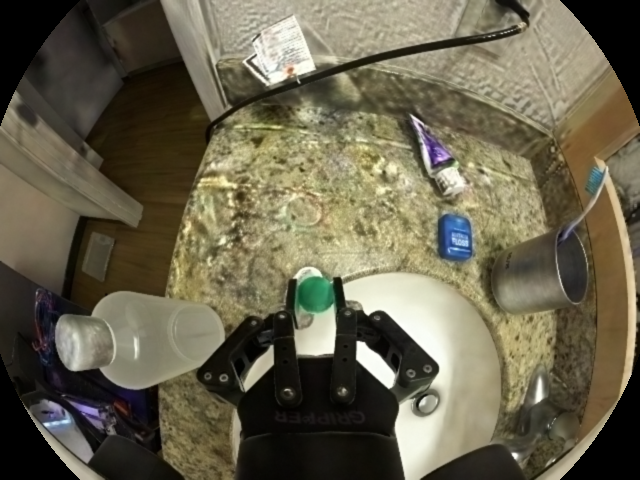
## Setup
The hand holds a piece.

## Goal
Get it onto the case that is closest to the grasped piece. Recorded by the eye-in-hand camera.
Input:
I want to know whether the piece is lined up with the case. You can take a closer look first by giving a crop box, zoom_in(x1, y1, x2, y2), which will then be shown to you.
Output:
zoom_in(240, 260, 350, 370)
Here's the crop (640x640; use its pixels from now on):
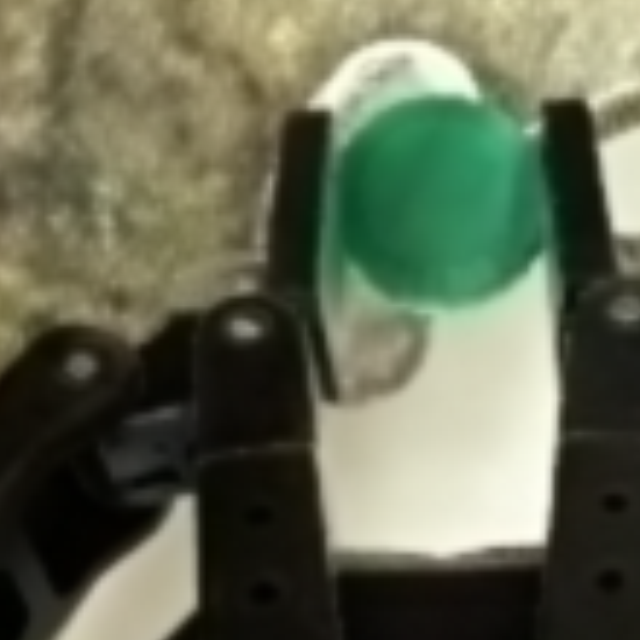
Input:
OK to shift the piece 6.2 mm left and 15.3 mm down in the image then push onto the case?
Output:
No. That move goes the wrong way. Tilt the piece's upper end 8.2° down in the image, pivoting on its leading end. Move the piece 6.2 mm left and 15.3 mm up in the image. Then slide it straight on.
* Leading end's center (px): (440, 208)
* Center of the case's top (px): (401, 121)
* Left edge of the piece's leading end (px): (330, 207)
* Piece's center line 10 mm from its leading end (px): (439, 193)
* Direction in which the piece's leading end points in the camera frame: [-0.01, 0.43, 0.90]
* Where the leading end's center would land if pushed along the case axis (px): (439, 216)
